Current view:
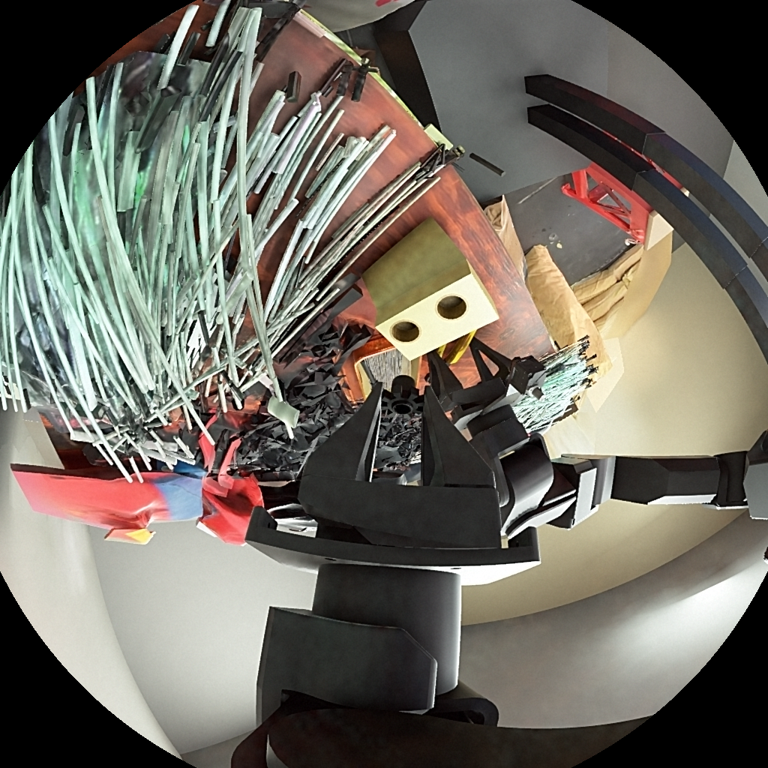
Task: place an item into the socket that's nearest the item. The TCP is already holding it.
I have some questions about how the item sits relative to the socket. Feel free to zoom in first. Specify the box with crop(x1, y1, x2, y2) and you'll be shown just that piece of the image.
crop(320, 300, 480, 460)
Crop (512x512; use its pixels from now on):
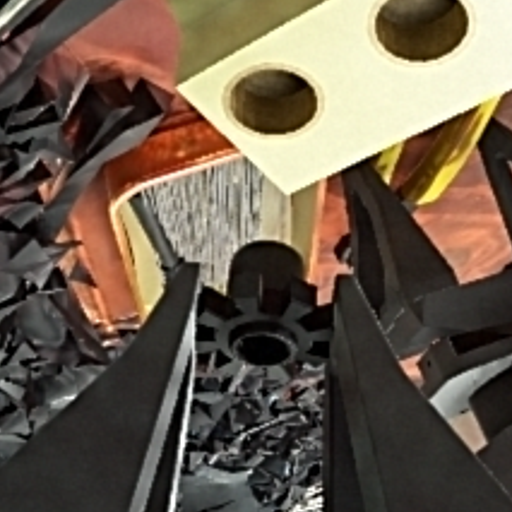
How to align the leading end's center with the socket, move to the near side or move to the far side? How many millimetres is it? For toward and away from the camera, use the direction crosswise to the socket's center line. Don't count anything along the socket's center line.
near side, 8.5 mm
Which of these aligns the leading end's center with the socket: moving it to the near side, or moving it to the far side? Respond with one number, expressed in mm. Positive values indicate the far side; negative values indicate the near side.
-8.5
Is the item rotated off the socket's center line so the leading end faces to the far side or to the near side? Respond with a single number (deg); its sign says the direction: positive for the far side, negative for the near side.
0
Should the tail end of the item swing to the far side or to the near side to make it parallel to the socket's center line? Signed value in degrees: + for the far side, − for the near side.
0
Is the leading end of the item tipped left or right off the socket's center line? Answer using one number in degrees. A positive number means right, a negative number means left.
+1
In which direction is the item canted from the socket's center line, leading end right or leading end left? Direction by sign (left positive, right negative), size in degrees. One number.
-1
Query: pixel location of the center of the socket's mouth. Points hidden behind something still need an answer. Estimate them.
(273, 103)
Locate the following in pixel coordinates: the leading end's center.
(267, 260)
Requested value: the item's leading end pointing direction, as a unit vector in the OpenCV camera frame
[0.09, -0.78, 0.62]
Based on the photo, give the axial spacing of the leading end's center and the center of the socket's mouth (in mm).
34.3 mm
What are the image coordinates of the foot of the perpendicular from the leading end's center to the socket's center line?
(270, 230)
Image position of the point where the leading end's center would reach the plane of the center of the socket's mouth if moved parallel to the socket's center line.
(271, 133)
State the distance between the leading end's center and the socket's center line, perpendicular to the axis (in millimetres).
8.5 mm
